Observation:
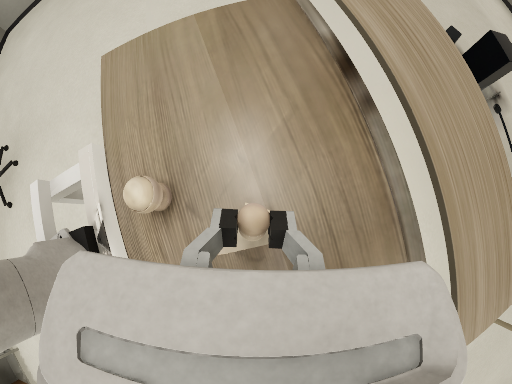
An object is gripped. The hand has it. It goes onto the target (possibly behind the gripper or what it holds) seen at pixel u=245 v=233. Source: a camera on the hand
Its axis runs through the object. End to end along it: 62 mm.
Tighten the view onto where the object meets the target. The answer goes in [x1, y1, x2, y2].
[200, 130, 350, 280]
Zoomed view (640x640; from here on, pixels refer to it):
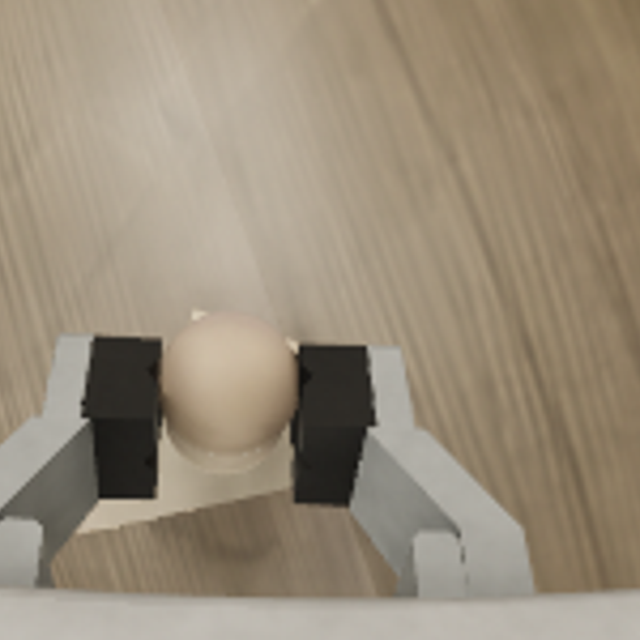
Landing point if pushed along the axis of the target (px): (230, 407)
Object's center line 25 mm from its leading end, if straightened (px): (211, 424)
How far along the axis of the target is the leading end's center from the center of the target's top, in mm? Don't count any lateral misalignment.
Hard to tell when looking along the axis: about 7 to 29 mm. A side view would settle it.
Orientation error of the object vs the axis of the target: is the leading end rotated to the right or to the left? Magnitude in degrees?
9 degrees left
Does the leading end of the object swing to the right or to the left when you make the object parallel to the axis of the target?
Right
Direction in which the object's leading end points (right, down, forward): [-0.09, 0.22, 0.97]
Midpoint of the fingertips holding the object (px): (228, 363)
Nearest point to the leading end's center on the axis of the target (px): (182, 453)
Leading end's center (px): (223, 413)
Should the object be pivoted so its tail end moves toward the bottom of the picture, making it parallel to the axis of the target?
Yes
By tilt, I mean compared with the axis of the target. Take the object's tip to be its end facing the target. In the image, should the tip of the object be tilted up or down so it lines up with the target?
up
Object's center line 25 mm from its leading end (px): (234, 404)
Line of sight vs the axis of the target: 9 degrees
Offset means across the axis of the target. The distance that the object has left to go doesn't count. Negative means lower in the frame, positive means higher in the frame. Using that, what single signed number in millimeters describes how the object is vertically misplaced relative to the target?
+7.9 mm
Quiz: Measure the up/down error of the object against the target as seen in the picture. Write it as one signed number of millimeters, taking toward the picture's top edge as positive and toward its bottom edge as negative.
+7.9 mm
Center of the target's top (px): (193, 443)
